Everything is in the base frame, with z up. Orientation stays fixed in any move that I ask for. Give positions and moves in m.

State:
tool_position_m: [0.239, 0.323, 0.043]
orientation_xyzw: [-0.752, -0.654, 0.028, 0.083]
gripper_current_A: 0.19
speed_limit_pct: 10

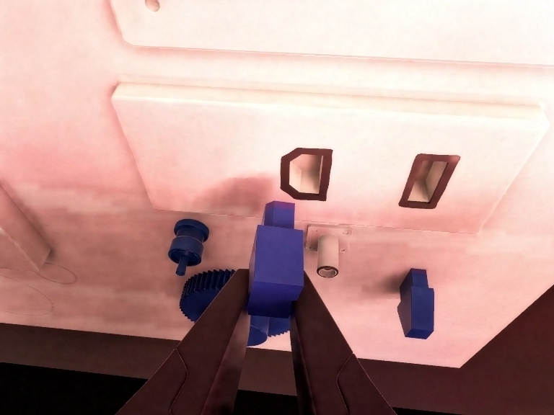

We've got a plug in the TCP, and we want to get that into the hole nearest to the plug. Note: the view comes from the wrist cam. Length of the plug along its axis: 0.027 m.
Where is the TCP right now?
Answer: [0.239, 0.323, 0.043]

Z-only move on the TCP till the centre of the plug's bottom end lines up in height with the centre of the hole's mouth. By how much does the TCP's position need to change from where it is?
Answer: [0.000, 0.000, -0.015]

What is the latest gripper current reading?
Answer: 0.19 A
